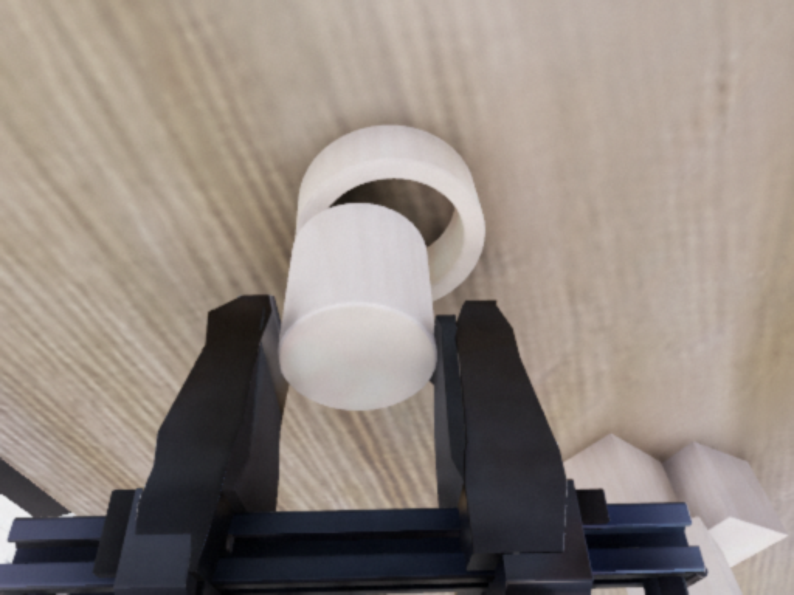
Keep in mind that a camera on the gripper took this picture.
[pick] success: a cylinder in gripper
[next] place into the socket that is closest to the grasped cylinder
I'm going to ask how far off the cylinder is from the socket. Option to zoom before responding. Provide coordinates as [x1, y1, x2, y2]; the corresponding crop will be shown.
[140, 0, 560, 420]
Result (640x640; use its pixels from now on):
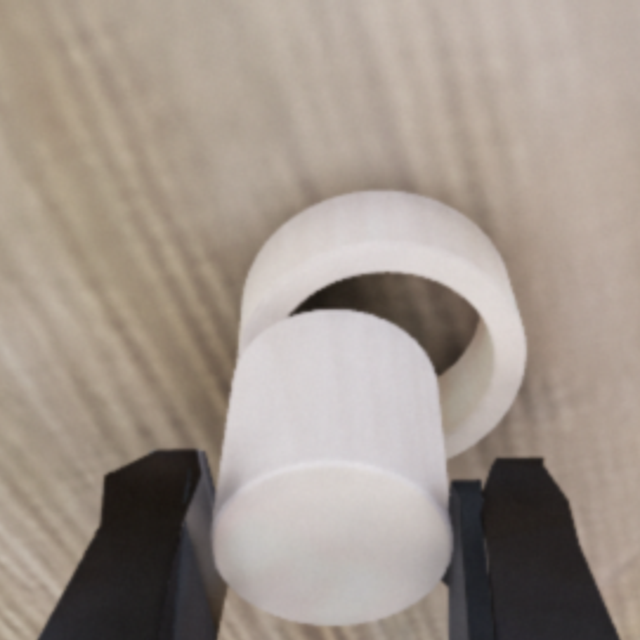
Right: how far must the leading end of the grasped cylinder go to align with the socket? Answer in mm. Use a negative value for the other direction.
6.9
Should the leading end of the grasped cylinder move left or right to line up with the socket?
Right
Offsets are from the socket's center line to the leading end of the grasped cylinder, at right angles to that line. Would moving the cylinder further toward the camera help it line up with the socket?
Yes
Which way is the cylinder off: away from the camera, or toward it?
away
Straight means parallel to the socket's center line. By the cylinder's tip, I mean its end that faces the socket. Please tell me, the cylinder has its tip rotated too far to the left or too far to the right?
Too far to the right.
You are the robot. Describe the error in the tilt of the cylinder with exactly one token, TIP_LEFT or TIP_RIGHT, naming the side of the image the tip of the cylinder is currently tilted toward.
TIP_RIGHT
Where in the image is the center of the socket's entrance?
x=383, y=371
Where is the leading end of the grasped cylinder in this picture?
x=335, y=394
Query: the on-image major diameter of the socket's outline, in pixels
225 px
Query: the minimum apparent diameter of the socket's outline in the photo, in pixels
180 px
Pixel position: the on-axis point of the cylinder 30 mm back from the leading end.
x=332, y=552
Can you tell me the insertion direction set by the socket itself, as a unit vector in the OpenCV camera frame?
[-0.07, -0.67, 0.74]
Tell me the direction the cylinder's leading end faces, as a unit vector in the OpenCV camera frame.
[-0.03, -0.67, 0.74]
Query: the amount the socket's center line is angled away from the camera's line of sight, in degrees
37°
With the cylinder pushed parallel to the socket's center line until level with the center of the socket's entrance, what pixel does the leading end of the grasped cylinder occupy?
x=335, y=385
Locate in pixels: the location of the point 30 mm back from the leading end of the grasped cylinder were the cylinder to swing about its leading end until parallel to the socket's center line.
x=341, y=551
